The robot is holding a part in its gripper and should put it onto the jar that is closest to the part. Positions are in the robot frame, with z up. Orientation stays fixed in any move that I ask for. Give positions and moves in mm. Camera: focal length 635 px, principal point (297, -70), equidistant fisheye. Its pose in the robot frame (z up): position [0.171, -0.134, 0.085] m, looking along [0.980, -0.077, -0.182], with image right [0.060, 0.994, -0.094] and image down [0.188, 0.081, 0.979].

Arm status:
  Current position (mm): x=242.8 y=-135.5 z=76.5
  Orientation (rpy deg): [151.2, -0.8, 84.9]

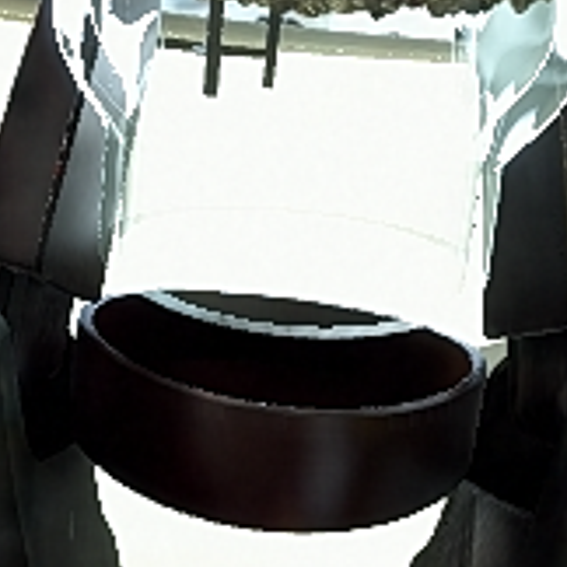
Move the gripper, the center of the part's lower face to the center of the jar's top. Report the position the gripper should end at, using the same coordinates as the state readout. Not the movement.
x=239.8 y=-135.2 z=65.4
